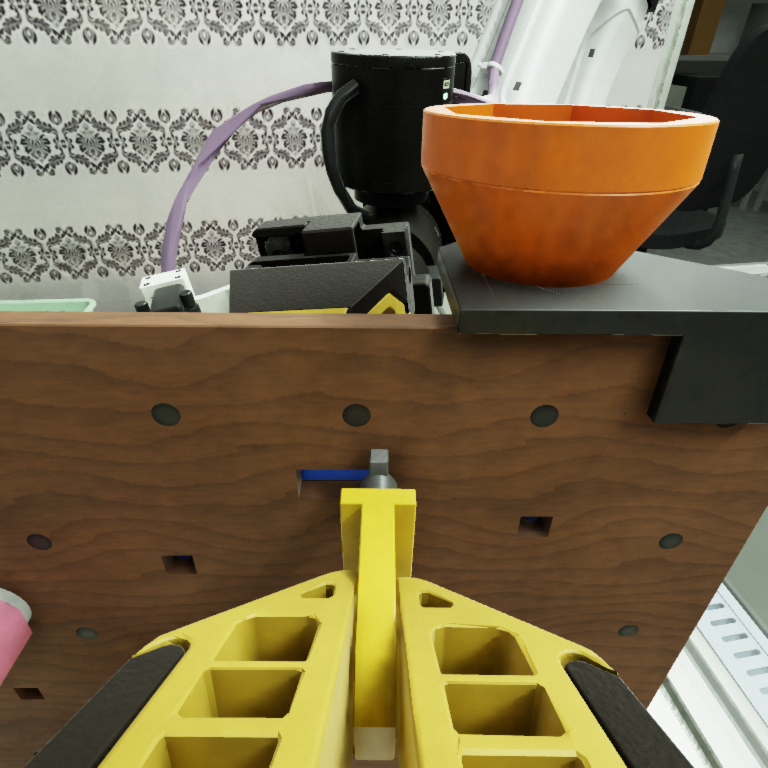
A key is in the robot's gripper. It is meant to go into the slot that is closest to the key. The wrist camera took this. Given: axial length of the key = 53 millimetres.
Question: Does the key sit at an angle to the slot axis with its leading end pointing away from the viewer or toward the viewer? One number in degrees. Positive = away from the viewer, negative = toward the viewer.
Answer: -3
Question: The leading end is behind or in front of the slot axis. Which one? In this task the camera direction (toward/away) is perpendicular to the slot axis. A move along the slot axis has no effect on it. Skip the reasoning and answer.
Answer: In front
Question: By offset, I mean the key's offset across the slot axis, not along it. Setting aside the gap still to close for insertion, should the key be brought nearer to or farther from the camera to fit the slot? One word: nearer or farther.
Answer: farther
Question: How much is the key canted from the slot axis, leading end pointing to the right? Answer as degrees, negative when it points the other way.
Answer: 1
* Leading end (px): (378, 474)
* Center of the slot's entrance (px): (336, 484)
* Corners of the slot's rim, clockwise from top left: (296, 469), (374, 469), (374, 497), (299, 497)
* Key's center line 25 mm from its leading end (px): (377, 573)
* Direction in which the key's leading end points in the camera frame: [0.00, -0.60, 0.80]
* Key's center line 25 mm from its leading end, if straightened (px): (379, 568)
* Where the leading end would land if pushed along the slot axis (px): (378, 467)
